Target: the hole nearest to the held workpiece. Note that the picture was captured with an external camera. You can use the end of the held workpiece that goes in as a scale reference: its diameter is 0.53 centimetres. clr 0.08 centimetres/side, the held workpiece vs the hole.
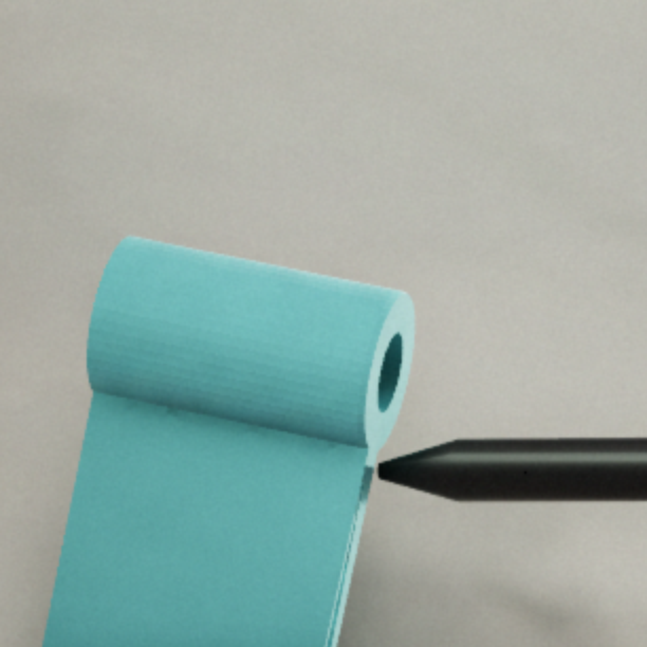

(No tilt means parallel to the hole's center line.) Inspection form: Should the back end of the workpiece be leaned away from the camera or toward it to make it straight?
The back end should be leaned 4° away from the camera.
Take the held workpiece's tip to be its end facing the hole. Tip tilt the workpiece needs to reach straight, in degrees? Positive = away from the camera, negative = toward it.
-4°
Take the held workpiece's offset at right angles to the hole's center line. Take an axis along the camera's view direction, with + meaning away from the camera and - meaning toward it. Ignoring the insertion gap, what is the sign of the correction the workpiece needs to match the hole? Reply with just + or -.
-
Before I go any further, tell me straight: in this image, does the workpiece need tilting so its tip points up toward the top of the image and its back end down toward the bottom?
Yes
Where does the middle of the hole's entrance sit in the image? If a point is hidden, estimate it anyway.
[390, 372]
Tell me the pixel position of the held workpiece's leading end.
[379, 470]
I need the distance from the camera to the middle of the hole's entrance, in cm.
40.7 cm
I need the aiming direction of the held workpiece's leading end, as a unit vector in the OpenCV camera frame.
[-0.96, 0.02, 0.27]
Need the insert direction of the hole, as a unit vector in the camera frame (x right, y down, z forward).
[-0.96, -0.19, 0.21]
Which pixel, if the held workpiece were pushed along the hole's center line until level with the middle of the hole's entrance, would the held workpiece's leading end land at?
[376, 470]
